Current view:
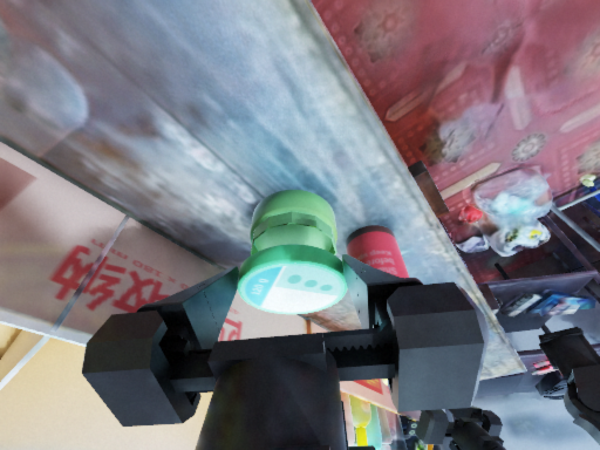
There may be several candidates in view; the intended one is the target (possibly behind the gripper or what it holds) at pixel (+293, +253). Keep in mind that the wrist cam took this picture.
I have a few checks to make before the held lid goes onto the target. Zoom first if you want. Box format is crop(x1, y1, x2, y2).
crop(210, 190, 370, 350)
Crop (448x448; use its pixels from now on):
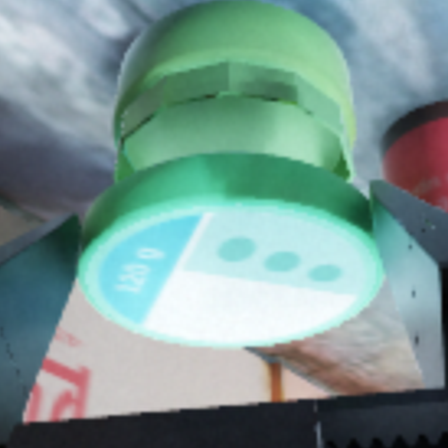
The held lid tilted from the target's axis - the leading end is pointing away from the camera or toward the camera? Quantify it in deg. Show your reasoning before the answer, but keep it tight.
If it were straight, the held lid would be seen about 55° from end-on
It's seen about 59° from end-on
Its tail end leans 59 - 55 = 4° away from the camera, so its leading end points toward the camera
Final answer: 4° toward
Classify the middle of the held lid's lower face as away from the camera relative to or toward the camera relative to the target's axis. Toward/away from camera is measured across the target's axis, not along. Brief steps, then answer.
Leading end at (231, 237), target at (233, 177)
Gap along the axis ≈ 30.0 mm
Pushed straight on, it lands at (232, 161)
Its miss has a component of 15.8 px toward the camera
Scale that way ≈ 1.92 px/mm
Offset = 15.8 / 1.92 = 8.2 mm
Final answer: Toward
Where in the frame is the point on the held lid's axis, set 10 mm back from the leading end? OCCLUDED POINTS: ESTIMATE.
(231, 267)
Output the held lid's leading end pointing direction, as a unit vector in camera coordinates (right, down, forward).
[-0.02, -0.74, 0.67]
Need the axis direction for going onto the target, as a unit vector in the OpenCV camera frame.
[-0.01, -0.71, 0.71]
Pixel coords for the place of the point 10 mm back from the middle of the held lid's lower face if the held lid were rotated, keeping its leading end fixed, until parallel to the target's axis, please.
(231, 266)
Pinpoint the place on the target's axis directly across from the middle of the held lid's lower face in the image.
(233, 253)
